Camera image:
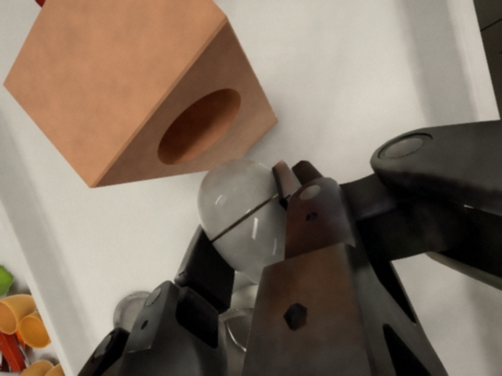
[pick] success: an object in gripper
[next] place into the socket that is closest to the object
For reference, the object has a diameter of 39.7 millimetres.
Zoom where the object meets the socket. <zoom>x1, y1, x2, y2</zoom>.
<zoom>50, 30, 330, 310</zoom>
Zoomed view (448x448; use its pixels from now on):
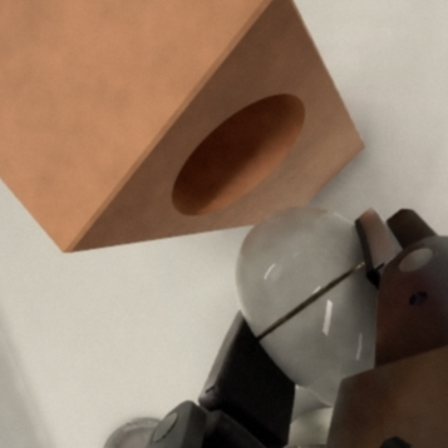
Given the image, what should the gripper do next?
Tilt the object's back end 5° right and 3° away from the camera, pivoting on its leading end. Shift the object 6.0 mm right and 10.3 mm toward the camera. Then slide it straight in.
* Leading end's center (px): [265, 220]
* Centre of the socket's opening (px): [244, 161]
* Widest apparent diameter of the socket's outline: 166 px
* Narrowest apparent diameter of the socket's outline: 70 px
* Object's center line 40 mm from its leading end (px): [350, 338]
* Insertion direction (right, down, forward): [-0.66, -0.75, 0.04]
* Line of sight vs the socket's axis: 68°
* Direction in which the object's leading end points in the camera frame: [-0.59, -0.80, 0.10]
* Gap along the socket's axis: 12.3 mm
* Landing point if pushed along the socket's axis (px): [236, 187]
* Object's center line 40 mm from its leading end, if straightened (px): [359, 328]
